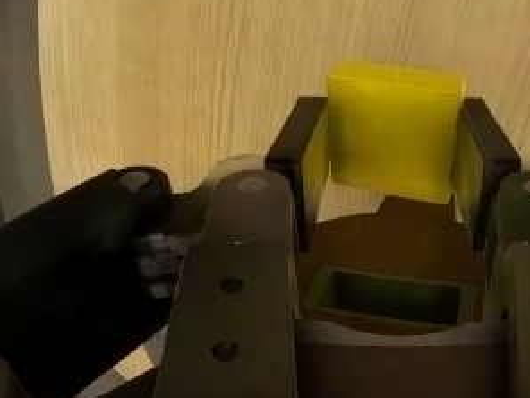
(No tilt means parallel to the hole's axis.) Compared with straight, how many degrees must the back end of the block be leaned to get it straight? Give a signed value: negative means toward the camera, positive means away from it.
+7°
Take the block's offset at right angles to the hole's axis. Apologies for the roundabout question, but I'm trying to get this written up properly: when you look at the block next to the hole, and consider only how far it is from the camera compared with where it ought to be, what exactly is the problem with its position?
It's too far from the camera
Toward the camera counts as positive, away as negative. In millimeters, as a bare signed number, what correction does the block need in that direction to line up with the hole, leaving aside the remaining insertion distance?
19.9
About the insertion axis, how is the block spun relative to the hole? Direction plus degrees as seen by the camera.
CW 4°
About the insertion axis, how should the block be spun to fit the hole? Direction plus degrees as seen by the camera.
CCW 4°
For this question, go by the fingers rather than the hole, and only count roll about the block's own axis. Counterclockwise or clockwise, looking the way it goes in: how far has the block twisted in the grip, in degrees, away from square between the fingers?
clockwise, 16 degrees
